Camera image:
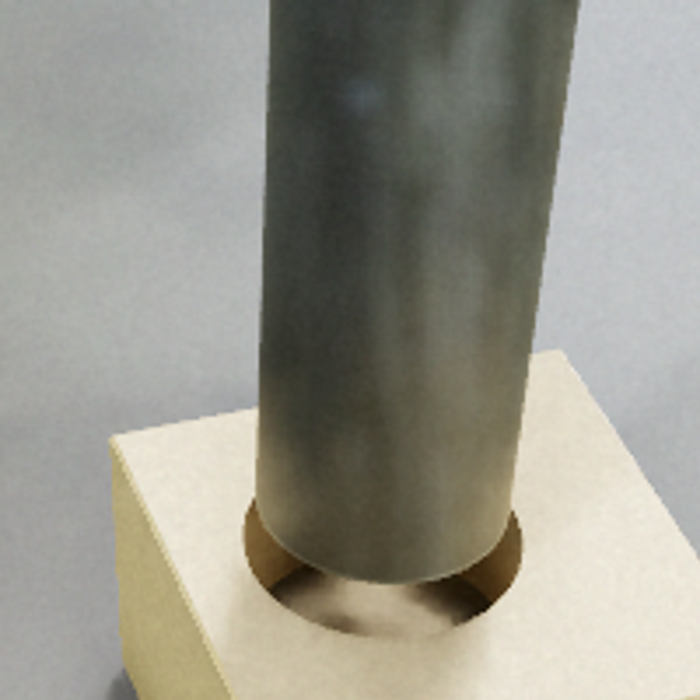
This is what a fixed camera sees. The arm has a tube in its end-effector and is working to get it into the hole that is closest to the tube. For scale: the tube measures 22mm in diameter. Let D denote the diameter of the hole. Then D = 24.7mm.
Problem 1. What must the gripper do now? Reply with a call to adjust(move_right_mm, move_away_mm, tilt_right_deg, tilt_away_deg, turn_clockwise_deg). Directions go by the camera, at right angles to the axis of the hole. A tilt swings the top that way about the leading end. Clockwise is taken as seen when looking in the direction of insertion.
adjust(0.3, 0.0, -1, -2, 0)
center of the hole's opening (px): (384, 537)
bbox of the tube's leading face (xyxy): [255, 419, 509, 586]
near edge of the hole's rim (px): (378, 638)
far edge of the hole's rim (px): (390, 444)
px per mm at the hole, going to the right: 11.4
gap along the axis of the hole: 4.6 mm
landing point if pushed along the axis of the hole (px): (381, 536)
